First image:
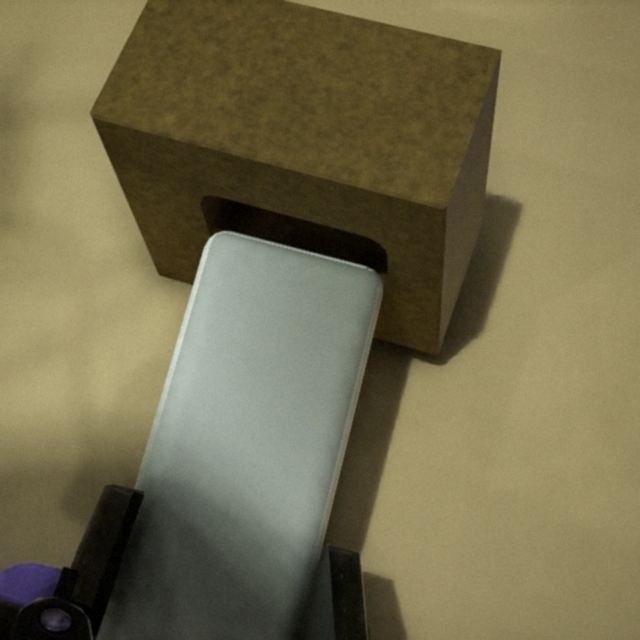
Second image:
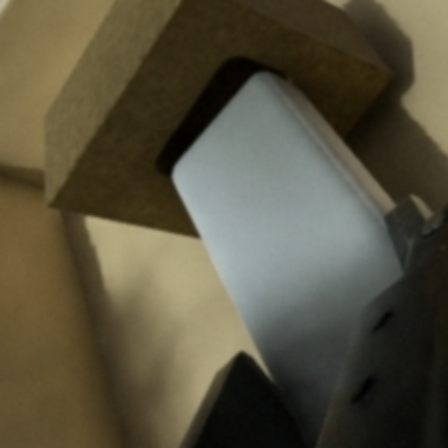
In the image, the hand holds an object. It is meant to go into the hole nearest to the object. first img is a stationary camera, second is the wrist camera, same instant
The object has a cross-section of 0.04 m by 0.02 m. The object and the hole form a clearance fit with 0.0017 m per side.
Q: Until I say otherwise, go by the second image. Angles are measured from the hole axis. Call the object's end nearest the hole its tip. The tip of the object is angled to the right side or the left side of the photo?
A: It is angled to the left side.
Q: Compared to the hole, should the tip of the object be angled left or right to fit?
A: Right.
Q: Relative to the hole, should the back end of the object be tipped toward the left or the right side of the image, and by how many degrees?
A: Toward the left side, 9 degrees
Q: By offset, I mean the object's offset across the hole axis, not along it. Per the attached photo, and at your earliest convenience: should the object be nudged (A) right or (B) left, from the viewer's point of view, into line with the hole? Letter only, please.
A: B
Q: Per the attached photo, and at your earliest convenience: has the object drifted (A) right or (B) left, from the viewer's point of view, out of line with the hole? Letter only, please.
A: A
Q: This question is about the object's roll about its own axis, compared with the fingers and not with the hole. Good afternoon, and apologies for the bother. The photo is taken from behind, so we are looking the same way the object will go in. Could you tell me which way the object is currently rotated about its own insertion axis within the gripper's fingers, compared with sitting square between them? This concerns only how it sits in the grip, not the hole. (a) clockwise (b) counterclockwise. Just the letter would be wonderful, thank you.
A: b
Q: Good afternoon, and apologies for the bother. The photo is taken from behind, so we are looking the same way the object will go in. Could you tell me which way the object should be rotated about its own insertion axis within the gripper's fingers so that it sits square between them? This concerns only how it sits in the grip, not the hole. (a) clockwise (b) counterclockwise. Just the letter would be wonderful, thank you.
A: a
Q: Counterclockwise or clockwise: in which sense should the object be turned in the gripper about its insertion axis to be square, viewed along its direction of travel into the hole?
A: Clockwise
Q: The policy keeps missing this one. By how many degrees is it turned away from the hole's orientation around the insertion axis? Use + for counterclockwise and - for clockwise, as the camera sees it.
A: -11°
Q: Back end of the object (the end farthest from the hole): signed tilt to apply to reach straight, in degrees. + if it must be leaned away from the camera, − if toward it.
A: -3°
